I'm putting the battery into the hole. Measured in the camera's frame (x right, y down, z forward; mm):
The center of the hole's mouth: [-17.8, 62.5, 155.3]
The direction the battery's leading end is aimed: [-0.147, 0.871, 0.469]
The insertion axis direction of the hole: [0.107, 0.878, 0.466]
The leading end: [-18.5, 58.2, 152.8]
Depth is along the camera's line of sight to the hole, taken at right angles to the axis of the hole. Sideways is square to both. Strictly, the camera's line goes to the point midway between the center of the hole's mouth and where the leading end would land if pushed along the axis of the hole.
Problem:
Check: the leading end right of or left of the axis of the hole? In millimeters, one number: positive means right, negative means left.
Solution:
-0.2
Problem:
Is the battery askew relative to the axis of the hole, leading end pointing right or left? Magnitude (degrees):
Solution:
Left, 14 degrees
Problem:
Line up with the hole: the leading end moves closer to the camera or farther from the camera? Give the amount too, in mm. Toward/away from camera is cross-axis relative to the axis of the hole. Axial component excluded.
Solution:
Farther, 0.1 mm
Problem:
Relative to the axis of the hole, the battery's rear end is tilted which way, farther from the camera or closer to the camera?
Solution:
Closer
